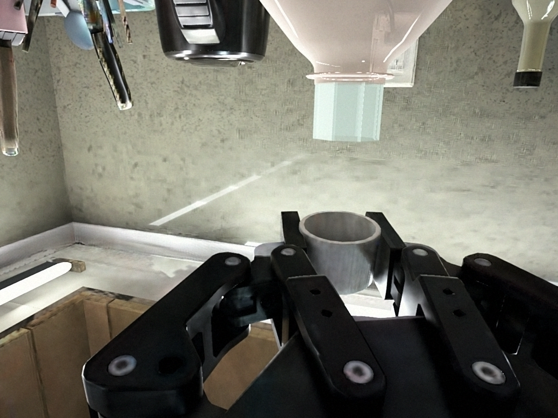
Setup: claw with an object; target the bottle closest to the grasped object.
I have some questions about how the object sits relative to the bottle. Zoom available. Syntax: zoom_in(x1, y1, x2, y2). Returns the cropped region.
zoom_in(210, 90, 460, 340)
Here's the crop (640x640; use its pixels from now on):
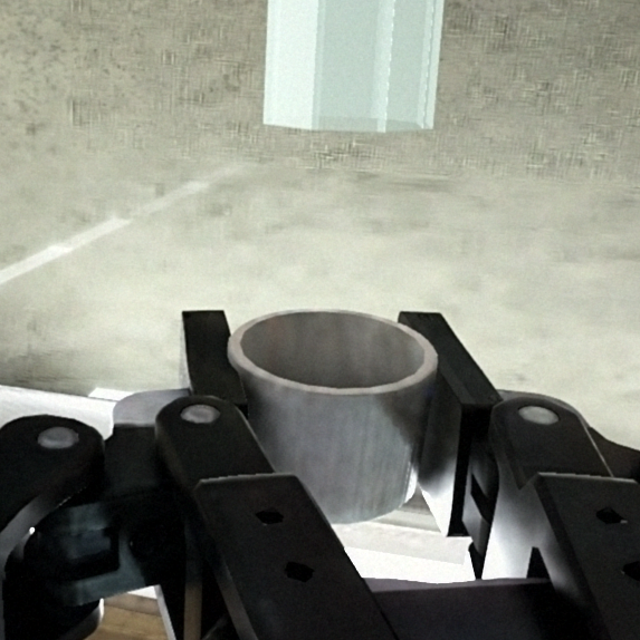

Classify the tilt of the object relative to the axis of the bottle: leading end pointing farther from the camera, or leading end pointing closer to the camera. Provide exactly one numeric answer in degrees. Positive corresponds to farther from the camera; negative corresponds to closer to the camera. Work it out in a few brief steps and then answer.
Leading end at (331, 345)
20 mm back along its center line: (321, 456)
If it were straight, that would be at (324, 464)
The difference has a component of 6.2 px farther from the camera
At about 2.61 px/mm, that's 6.2 / 2.61 = 2.4 mm
Its rear end leans asin(2.4 / 20) = 7° that way, so its leading end points closer to the camera
Final answer: -7

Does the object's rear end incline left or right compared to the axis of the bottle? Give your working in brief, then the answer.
Leading end at (331, 345)
20 mm back along its center line: (321, 456)
If it were straight, that would be at (324, 464)
The difference has a component of 3.3 px left
At about 6.29 px/mm, that's 3.3 / 6.29 = 0.5 mm
Its rear end leans asin(0.5 / 20) = 1° that way, so its leading end points right
Final answer: Left

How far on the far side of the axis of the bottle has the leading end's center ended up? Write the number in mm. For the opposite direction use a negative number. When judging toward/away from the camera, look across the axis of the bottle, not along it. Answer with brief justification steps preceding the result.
Leading end at (331, 345), bottle at (345, 123)
Gap along the axis ≈ 33.1 mm
Pushed straight on, it lands at (345, 129)
Its miss has a component of 6.0 px closer to the camera
Scale that way ≈ 0.62 px/mm
Offset = 6.0 / 0.62 = 9.7 mm
Final answer: -9.7

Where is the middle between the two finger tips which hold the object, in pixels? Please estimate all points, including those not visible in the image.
(305, 363)

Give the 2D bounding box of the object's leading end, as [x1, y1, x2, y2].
[228, 305, 437, 393]

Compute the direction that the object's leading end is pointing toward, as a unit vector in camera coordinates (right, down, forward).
[0.02, -0.92, -0.39]
